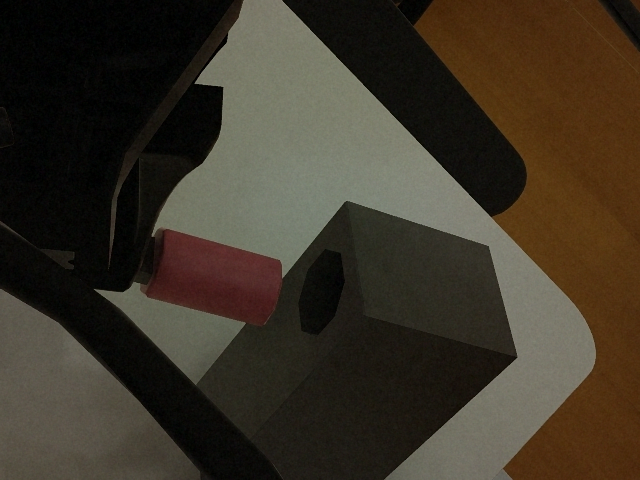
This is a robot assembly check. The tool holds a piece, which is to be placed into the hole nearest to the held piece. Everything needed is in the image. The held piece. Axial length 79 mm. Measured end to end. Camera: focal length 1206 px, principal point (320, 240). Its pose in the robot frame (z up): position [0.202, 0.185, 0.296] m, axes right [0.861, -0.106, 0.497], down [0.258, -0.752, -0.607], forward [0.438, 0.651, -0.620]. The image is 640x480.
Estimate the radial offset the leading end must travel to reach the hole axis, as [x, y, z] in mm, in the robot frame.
[0.0, -1.6, 7.3]
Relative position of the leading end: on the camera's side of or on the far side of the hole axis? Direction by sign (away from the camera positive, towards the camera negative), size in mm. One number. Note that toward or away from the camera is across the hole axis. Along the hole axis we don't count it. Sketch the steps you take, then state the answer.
Leading end at (269, 292), hole at (320, 292)
Gap along the axis ≈ 12.0 mm
Pushed straight in, it lands at (307, 302)
Its miss has a component of 10.2 px away from the camera
Scale that way ≈ 1.59 px/mm
Offset = 10.2 / 1.59 = 6.4 mm
Answer: 6.4
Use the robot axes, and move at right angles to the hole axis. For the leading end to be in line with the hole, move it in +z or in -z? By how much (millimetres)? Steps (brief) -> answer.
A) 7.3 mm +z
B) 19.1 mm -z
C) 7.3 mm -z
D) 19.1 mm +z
Move down in the image ≈ -3.8 mm, along [0.00, -0.73, -0.69]
Move away from the camera ≈ -6.4 mm, along [0.00, 0.69, -0.73]
z: -3.8 × -0.69 + -6.4 × -0.73 = 7.3 mm
Answer: A
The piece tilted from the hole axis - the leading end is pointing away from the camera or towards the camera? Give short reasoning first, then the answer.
If it were straight, the piece would be seen about 66° from end-on
It's seen about 72° from end-on
Its tail end leans 72 - 66 = 6° away from the camera, so its leading end points towards the camera
Answer: towards
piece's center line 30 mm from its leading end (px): (167, 265)
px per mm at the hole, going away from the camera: 1.6
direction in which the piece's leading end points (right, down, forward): [0.91, 0.26, 0.33]
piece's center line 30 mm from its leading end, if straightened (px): (171, 265)
